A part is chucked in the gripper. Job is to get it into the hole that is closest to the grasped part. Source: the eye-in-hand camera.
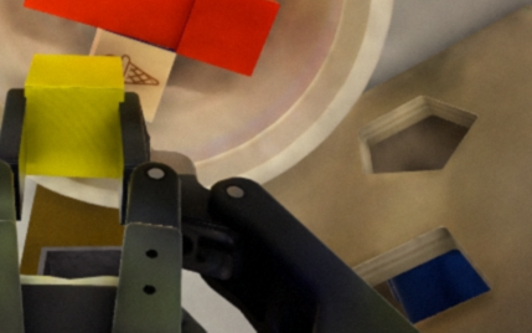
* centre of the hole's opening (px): (84, 279)
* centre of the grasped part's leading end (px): (74, 154)
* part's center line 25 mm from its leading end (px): (75, 84)
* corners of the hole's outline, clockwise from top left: (46, 250), (127, 249), (129, 312), (37, 312)

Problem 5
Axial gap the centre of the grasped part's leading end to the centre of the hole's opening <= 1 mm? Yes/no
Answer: no
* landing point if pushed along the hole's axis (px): (84, 287)
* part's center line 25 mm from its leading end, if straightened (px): (68, 86)

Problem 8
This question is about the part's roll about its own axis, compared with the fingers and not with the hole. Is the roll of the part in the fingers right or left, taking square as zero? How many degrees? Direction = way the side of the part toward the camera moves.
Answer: left, 2°

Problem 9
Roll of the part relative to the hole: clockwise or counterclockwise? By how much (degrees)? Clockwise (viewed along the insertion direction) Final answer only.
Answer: counterclockwise, 2°

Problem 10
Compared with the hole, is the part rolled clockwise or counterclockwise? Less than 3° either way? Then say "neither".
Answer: neither

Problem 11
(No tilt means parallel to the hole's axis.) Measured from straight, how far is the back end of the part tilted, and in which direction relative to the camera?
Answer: 3°, away from the camera

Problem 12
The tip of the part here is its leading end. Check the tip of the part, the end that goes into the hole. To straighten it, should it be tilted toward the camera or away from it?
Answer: Away from it

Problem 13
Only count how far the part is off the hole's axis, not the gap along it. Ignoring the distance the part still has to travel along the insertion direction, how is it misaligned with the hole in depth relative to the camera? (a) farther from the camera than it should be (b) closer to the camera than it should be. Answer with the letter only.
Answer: b

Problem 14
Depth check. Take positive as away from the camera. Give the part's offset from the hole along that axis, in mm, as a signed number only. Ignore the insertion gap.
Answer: -4.1
